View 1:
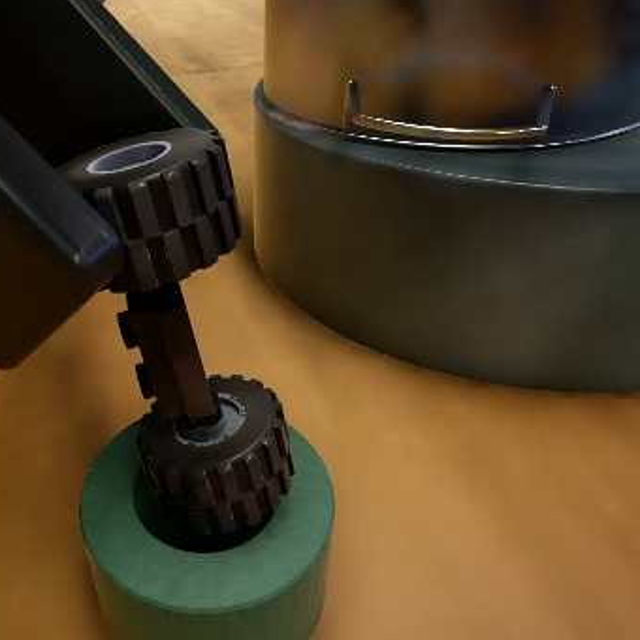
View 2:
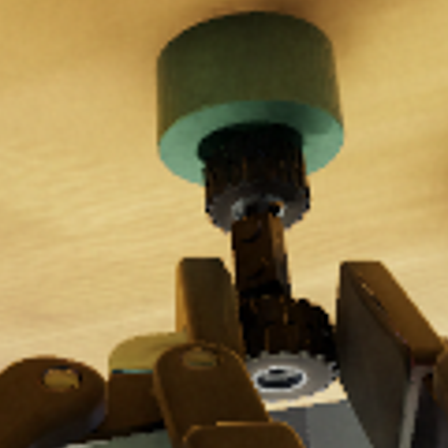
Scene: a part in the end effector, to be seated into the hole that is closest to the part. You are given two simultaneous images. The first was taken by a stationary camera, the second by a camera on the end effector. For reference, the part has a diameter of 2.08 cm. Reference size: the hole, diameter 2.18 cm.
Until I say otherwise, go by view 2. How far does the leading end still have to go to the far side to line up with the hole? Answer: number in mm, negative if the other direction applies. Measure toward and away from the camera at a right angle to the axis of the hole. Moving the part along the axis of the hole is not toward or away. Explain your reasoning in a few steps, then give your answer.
View 2: leading end at [253, 165], hole at [250, 148]
View 1: leading end at [224, 477], hole at [205, 487]
Let g be the gap along the axis, d the offset away from view 2's camera, and s the offset to the right in view 2
s ≈ 0.4 mm
In view 2 it looks 3.5 mm out along the axis: 0.87 g + 0.49 d = 3.5
In view 1 it looks 2.9 mm across the axis (right is positive): 0.96 d + 0.27 s = 2.9
Solving: g = 2.4 mm, d = 2.9 mm
Answer: -2.9
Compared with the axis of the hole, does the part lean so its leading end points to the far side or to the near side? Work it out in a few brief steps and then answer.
If it were straight, the part would be seen about 62° from end-on
It's seen about 51° from end-on
Its tail end leans 62 - 51 = 11° to the near side, so its leading end points to the far side
Answer: Far side
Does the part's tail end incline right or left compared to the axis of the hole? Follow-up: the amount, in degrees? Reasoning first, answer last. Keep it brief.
Leading end at [253, 165]
30 mm back along its center line: [268, 289]
If it were straight, that would be at [263, 302]
The difference has a component of 5.2 px right
At about 5.37 px/mm, that's 5.2 / 5.37 = 1.0 mm
Its tail end leans asin(1.0 / 30) = 2° that way, so its leading end points left
Answer: 2 degrees right
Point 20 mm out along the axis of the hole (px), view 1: [197, 385]
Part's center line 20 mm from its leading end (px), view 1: [192, 368]
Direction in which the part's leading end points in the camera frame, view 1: [0.24, 0.85, 0.47]
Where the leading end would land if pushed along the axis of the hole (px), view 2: [252, 155]
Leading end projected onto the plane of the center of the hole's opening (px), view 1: [225, 488]
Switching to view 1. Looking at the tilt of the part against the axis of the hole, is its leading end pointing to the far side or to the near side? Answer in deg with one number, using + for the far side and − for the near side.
-5
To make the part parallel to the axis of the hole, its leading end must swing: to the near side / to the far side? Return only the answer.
Far side
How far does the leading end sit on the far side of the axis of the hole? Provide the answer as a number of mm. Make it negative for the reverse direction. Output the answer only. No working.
-0.4
